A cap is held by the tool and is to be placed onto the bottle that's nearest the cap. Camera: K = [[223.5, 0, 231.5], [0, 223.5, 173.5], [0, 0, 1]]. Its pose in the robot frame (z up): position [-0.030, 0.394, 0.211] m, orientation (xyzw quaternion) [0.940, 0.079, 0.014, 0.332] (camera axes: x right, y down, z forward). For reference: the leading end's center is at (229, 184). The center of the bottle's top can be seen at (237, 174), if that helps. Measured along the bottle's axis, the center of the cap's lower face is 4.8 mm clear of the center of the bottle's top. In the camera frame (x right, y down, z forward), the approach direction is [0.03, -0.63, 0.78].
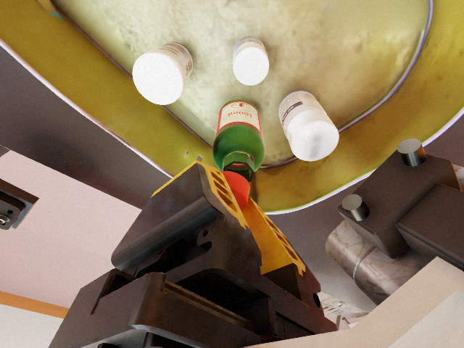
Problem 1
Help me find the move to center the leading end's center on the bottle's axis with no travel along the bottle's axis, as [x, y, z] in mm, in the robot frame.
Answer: [4.2, 6.3, 0.0]

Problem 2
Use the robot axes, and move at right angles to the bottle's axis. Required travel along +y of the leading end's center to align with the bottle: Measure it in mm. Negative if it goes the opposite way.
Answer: 6.3

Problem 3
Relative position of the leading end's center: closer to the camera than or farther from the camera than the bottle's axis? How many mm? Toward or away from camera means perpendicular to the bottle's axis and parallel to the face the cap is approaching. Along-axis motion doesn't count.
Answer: 5.6 mm farther

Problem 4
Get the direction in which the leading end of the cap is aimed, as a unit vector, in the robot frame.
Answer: [0.14, 0.16, -0.98]

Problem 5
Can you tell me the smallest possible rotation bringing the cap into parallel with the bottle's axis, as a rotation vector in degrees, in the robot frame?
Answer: [-9, 8, 0]

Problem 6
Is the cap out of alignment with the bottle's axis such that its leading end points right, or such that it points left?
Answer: Right

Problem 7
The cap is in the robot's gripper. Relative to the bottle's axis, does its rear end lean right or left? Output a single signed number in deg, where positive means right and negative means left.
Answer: -9

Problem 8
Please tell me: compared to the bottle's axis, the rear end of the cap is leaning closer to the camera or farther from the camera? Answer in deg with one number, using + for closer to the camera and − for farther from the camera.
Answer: -8

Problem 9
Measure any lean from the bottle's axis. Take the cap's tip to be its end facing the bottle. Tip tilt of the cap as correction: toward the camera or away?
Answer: As correction, the tip should be tilted 8° away from the camera.
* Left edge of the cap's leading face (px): (210, 181)
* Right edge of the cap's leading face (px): (249, 188)
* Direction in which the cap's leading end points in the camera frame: [0.19, -0.71, 0.68]
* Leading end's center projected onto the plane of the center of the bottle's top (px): (230, 180)
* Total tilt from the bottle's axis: 12°
